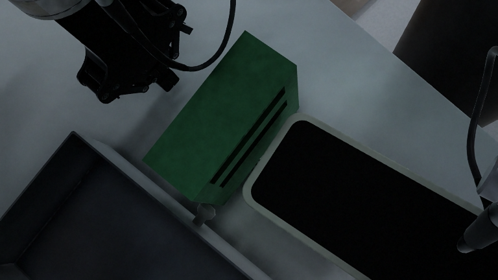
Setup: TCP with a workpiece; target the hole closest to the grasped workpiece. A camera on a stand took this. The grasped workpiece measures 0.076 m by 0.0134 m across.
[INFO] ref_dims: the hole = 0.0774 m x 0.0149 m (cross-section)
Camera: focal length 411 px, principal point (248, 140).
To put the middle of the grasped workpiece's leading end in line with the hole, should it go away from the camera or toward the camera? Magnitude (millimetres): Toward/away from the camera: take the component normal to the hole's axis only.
Unclear from this view: probably between 11.0 mm toward and 4.0 mm away. I'd look again from closer, or from another side.
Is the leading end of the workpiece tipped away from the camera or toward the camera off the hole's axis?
Away
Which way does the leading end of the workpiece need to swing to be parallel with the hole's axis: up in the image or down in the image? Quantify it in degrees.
5.1° up
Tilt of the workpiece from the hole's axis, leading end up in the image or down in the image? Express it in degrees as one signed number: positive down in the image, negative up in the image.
5.1
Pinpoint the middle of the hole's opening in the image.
(254, 144)
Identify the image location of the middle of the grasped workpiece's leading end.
(267, 153)
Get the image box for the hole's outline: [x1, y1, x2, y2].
[218, 99, 287, 188]
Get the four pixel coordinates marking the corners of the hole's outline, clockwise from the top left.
(286, 99), (287, 104), (223, 188), (218, 186)
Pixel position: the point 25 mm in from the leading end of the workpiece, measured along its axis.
(296, 171)
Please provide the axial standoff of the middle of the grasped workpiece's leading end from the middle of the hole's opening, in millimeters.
11.3
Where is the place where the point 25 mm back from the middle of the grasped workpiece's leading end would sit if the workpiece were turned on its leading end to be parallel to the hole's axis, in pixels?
(295, 174)
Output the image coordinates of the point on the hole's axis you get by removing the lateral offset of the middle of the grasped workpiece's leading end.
(266, 153)
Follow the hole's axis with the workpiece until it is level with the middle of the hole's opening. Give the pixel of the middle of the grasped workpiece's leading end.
(254, 143)
